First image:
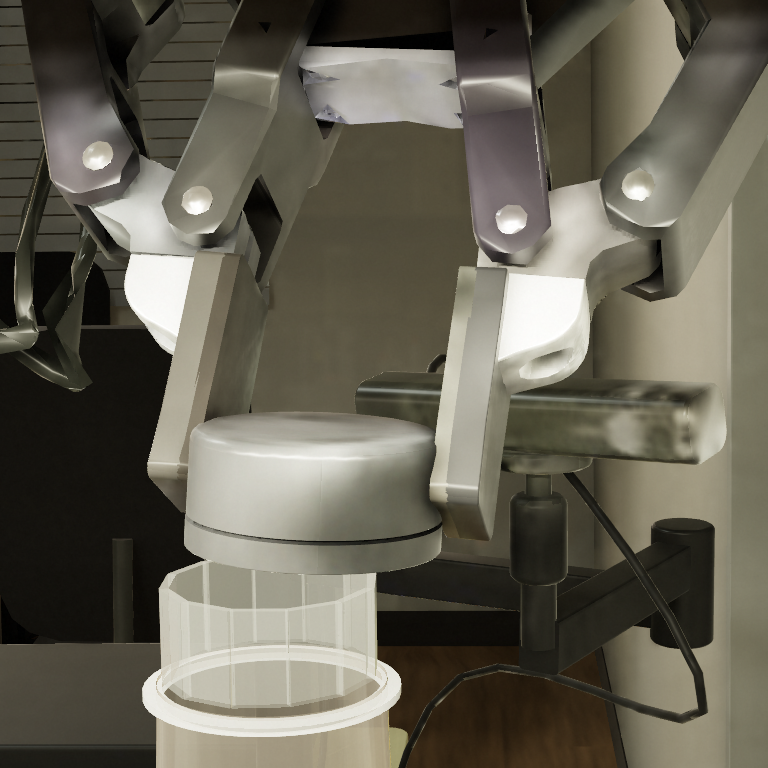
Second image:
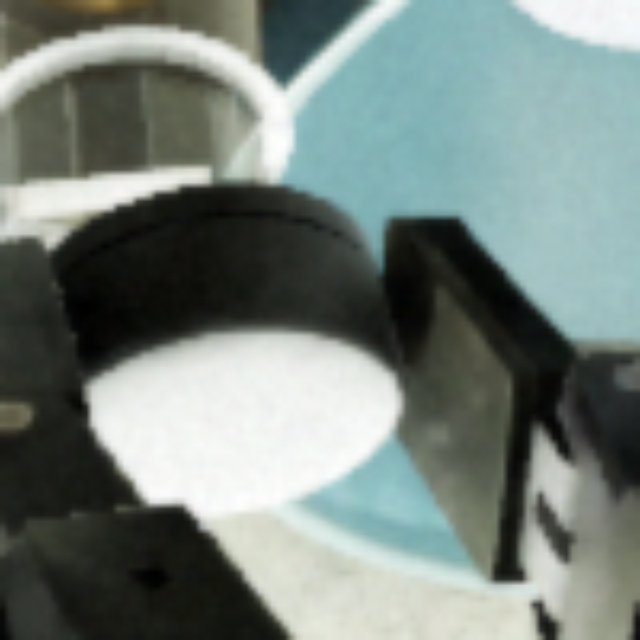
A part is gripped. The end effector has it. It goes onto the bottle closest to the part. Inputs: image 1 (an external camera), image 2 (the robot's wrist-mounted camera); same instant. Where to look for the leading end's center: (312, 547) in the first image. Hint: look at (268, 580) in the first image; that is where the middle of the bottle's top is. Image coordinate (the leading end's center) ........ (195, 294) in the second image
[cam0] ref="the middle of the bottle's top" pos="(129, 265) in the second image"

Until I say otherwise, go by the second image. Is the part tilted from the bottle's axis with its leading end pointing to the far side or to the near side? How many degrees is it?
Far side, 2°
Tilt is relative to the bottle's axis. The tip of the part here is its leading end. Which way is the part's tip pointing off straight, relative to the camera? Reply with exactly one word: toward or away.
away
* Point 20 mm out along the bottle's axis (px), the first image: (265, 449)
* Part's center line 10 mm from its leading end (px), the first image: (316, 482)
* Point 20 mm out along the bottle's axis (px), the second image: (142, 417)
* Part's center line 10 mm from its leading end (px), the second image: (210, 368)
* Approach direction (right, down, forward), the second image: [0.02, -0.81, 0.58]
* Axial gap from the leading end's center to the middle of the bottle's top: 4.9 mm
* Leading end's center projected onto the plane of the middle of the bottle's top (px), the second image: (191, 258)
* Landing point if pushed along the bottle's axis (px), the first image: (313, 579)
